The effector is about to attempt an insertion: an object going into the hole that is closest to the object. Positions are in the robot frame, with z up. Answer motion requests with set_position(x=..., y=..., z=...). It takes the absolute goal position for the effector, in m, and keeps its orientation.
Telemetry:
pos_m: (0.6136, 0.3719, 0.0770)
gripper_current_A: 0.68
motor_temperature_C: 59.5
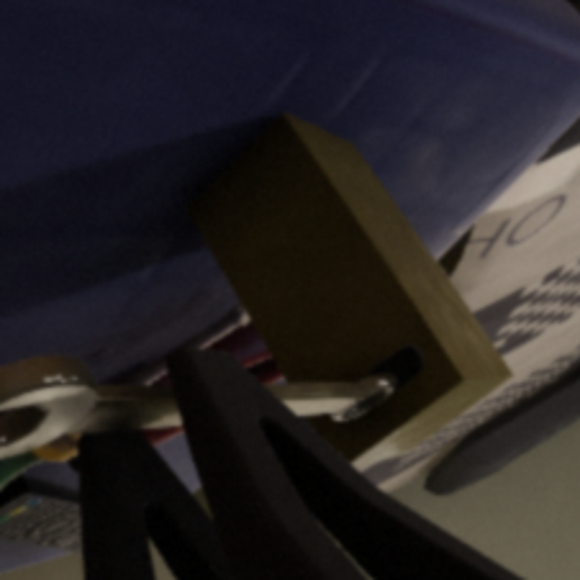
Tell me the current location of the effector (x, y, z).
(0.6136, 0.3719, 0.0770)
